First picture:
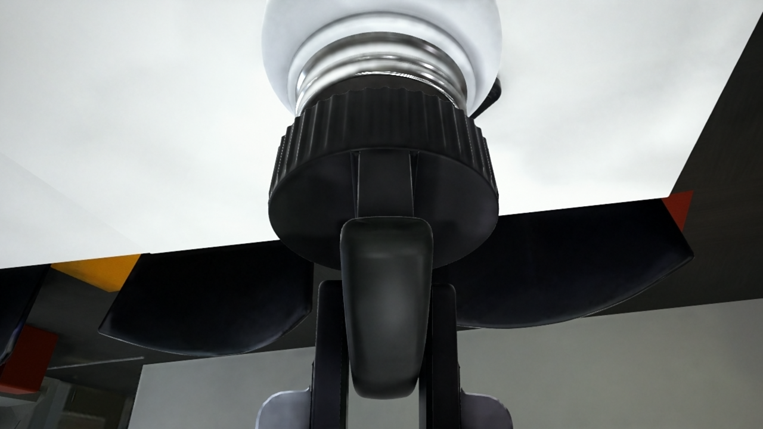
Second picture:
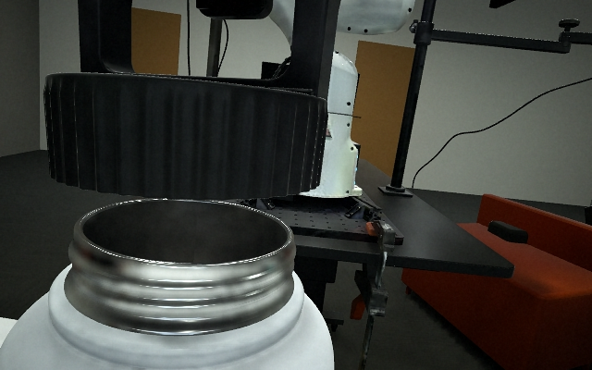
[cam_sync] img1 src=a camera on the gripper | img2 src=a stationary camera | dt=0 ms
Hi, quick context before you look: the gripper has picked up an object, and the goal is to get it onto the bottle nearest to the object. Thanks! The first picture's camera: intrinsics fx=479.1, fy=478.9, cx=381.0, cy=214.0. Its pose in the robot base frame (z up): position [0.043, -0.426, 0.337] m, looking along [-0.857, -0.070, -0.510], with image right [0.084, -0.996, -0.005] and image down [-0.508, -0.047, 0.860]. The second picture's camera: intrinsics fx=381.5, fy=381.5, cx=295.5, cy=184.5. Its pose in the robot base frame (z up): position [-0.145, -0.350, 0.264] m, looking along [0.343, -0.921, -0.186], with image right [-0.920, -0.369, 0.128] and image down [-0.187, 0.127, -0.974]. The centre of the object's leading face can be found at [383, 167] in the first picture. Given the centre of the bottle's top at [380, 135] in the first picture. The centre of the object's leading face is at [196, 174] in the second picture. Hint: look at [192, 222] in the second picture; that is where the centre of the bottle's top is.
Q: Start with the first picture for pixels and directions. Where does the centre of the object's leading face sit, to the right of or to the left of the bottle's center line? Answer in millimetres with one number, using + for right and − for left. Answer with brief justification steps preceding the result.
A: Leading end at [383, 167], bottle at [380, 135]
Gap along the axis ≈ 13.5 mm
Pushed straight on, it lands at [383, 134]
Its miss has a component of 2.8 px right
Scale that way ≈ 2.93 px/mm
Offset = 2.8 / 2.93 = 1.0 mm
So: 1.0
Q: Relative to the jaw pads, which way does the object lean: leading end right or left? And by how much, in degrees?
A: 1 degree left
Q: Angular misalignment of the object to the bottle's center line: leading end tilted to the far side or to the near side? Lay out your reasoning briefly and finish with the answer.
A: Leading end at [383, 167]
50 mm back along its center line: [384, 310]
If it were straight, that would be at [382, 314]
The difference has a component of 3.8 px to the near side
At about 1.23 px/mm, that's 3.8 / 1.23 = 3.1 mm
Its rear end leans asin(3.1 / 50) = 4° that way, so its leading end points to the far side
So: far side
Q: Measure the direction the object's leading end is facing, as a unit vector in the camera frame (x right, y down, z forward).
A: [0.00, -0.83, 0.56]
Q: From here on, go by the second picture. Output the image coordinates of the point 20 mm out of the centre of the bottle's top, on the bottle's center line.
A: [198, 151]
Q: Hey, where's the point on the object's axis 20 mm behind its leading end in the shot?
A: [198, 100]
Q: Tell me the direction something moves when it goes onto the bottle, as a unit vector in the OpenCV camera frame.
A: [-0.13, 0.97, 0.19]
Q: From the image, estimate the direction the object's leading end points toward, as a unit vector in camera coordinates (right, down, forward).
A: [-0.07, 0.98, 0.16]
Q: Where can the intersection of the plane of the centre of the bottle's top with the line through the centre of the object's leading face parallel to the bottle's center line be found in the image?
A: [192, 221]
